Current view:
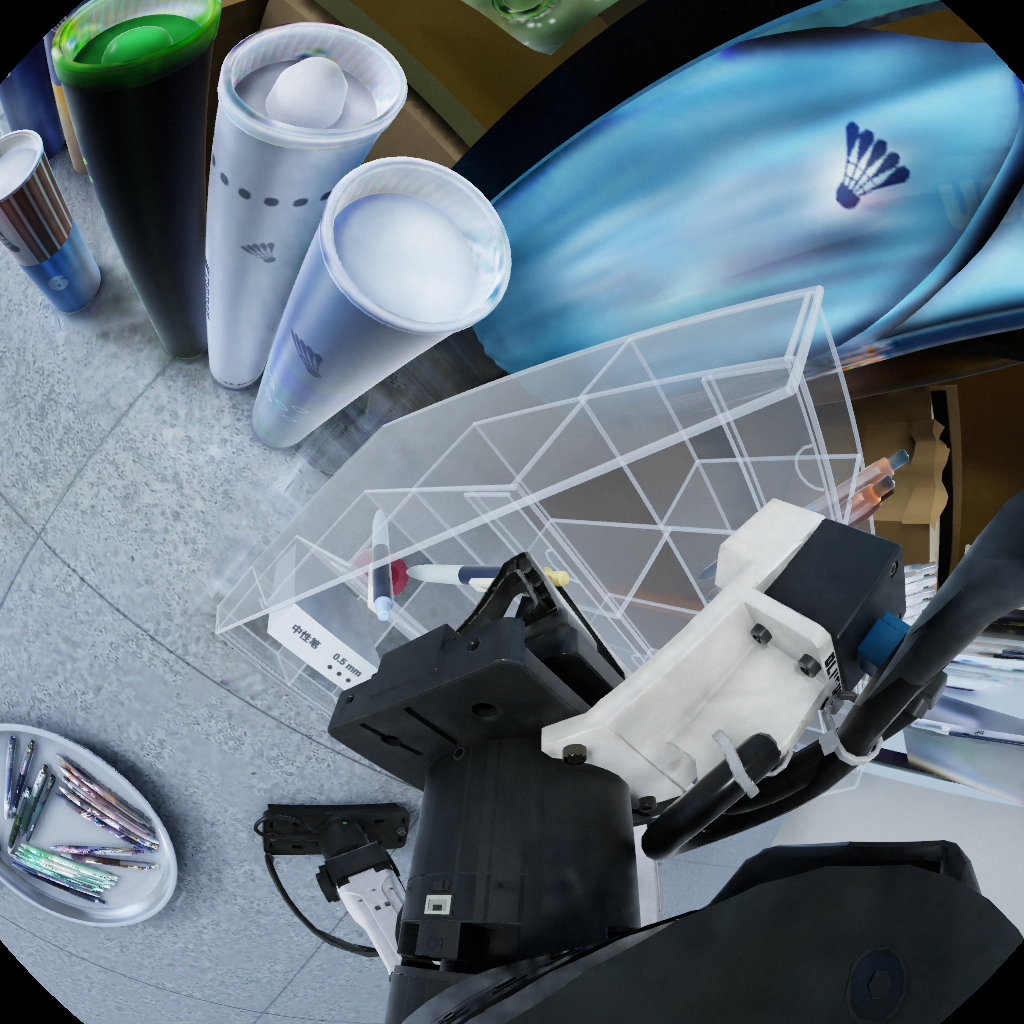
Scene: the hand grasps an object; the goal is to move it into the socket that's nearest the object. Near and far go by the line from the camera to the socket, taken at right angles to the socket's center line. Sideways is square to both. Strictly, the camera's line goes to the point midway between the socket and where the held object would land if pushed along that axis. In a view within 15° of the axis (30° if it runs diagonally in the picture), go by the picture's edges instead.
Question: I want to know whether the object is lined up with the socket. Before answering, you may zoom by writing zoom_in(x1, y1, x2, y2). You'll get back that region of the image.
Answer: zoom_in(360, 530, 460, 630)
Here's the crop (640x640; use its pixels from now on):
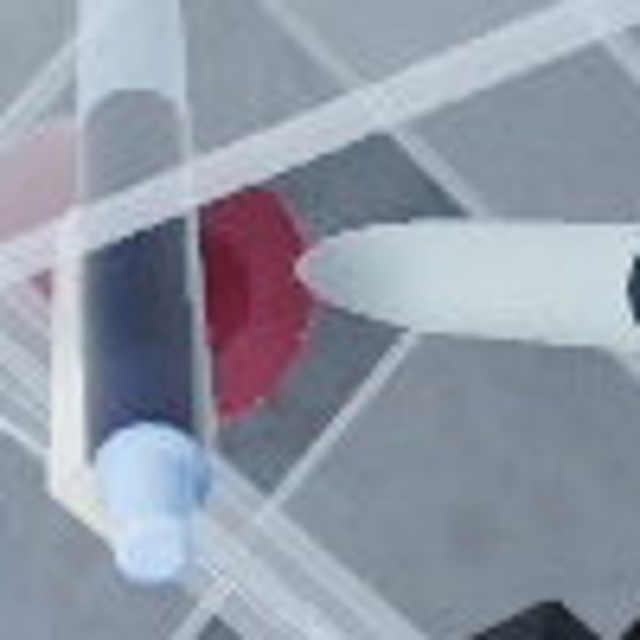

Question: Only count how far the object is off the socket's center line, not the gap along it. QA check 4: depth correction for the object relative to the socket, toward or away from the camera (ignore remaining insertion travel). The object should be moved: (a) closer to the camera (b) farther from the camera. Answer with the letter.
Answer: a

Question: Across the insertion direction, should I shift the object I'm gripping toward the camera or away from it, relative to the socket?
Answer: I should shift it toward the camera.

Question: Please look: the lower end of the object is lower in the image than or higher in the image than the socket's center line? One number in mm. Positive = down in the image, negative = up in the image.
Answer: -7.5

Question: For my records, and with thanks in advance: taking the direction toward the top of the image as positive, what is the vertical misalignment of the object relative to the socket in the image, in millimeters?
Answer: +7.5 mm

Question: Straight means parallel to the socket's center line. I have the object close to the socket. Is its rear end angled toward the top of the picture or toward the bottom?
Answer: Top

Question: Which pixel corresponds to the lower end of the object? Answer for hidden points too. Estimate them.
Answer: (306, 268)

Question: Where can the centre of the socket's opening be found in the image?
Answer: (187, 295)

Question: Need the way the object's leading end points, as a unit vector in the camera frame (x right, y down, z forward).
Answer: [-0.61, 0.09, 0.79]

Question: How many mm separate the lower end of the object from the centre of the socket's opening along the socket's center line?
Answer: 10.9 mm

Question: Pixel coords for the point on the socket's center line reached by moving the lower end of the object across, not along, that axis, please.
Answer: (223, 312)

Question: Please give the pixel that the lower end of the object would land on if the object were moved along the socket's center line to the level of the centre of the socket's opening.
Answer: (268, 253)

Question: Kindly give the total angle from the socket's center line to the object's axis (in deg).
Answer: 8
